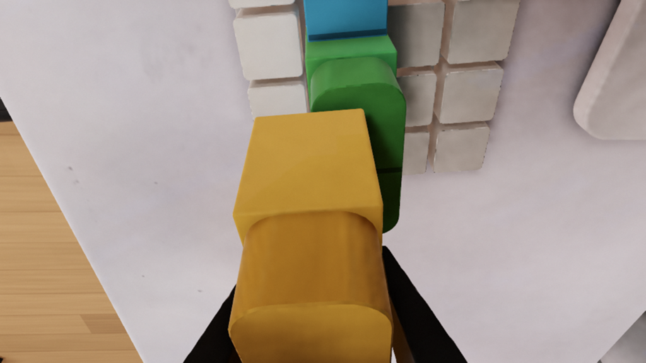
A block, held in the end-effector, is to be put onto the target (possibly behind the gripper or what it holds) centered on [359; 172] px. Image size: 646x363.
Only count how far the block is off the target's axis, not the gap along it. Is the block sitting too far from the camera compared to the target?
Yes
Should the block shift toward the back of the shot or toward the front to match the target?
Toward the front
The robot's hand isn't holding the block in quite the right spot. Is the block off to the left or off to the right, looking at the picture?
It's off to the left.
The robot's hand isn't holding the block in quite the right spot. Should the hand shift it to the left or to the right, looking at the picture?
It should shift it to the right.
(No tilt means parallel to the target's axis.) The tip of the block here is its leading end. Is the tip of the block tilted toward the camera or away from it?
toward
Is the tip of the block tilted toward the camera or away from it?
toward
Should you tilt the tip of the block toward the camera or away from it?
away
